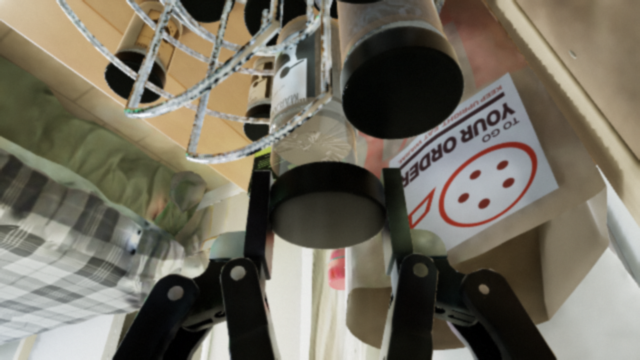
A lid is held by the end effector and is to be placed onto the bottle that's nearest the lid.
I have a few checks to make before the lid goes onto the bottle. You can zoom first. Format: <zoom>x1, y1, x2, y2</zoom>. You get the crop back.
<zoom>190, 0, 460, 270</zoom>
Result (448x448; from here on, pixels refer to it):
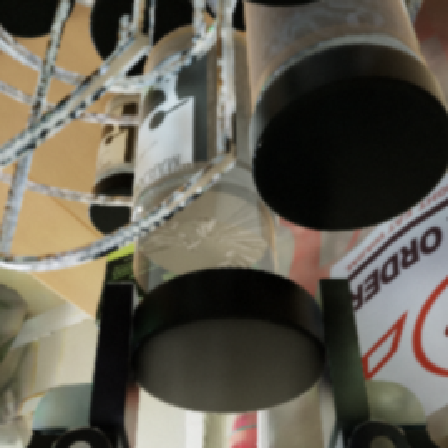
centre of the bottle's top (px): (205, 238)
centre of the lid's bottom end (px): (227, 326)
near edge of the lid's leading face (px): (227, 266)
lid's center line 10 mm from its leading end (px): (228, 362)
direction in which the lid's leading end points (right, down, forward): [-0.01, -0.80, 0.60]
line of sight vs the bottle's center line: 48°
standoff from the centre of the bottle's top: 37 mm
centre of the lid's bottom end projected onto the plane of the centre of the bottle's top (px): (223, 214)

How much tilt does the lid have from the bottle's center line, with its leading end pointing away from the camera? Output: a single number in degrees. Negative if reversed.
0

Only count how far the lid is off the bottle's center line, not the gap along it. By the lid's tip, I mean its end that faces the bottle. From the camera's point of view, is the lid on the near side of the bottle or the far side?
The near side.

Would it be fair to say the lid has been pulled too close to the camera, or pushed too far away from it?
pulled

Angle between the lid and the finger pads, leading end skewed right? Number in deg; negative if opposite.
0
